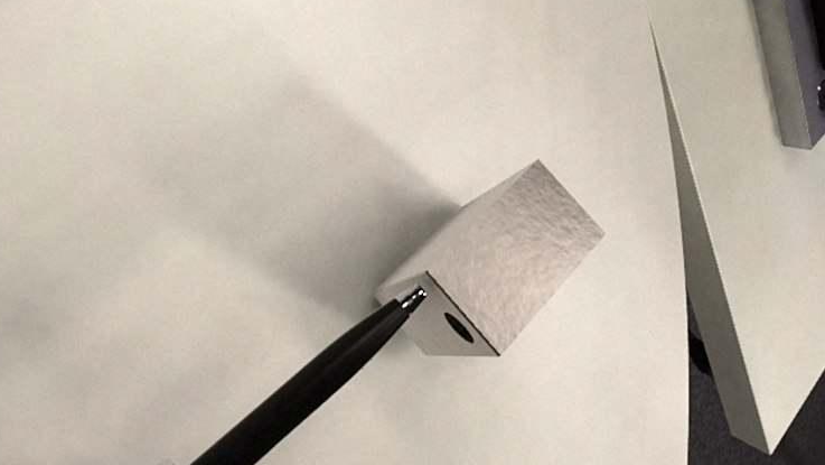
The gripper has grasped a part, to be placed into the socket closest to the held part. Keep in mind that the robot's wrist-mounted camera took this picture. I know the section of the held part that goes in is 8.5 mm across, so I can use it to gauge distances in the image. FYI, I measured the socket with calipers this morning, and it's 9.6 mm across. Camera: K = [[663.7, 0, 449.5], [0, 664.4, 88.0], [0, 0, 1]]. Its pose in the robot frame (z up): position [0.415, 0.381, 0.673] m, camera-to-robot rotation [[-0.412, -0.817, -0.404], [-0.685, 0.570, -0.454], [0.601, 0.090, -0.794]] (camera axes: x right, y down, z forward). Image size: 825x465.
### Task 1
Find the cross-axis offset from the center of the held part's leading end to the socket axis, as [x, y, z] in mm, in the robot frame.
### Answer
[-12.6, 0.0, 3.8]
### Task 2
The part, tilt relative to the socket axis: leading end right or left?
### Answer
Right
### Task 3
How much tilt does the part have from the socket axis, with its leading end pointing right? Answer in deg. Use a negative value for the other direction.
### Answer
4
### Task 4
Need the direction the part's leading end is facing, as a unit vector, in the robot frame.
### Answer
[0.00, -0.99, 0.11]
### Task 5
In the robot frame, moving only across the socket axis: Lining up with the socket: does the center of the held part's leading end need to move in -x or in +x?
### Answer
-x
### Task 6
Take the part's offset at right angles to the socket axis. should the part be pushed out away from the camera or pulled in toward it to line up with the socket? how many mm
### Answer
pushed out away from the camera, 5.4 mm
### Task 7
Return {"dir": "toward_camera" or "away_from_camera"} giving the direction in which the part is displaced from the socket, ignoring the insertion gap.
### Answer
{"dir": "toward_camera"}
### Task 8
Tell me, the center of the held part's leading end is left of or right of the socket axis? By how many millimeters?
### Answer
12.0 mm left
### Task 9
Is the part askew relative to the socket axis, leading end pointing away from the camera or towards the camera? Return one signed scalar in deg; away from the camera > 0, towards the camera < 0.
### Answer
-5
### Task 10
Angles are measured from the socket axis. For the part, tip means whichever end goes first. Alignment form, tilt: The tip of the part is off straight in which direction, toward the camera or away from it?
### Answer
The tip is off straight by 5° toward the camera.
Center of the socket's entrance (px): [458, 327]
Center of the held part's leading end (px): [422, 289]
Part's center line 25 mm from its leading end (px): [334, 366]
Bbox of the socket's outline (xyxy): [444, 312, 474, 343]
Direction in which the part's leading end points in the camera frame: [0.75, -0.55, 0.37]
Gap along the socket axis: 1.5 mm
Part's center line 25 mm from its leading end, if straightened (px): [339, 372]
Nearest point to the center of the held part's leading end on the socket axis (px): [454, 332]
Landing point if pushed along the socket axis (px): [426, 285]
